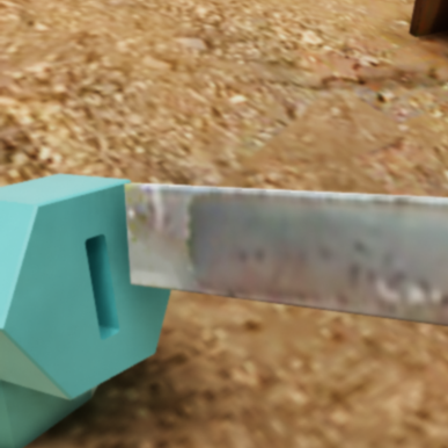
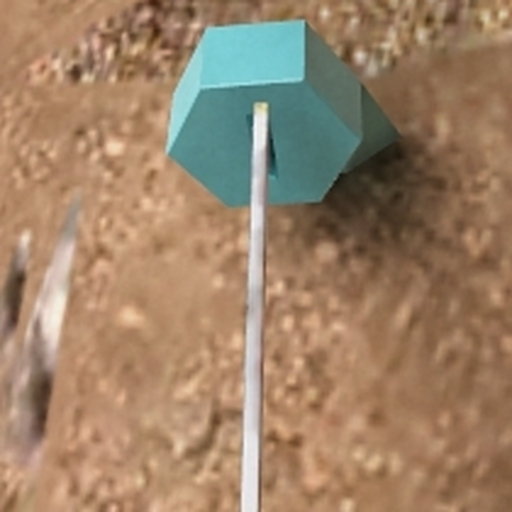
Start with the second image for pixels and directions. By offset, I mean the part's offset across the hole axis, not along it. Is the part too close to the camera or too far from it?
Too close
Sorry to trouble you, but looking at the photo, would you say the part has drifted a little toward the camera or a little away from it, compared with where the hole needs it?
toward
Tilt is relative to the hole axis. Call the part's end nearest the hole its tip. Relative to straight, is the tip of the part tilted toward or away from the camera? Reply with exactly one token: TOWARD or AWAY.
AWAY
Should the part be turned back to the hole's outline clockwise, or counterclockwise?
counterclockwise
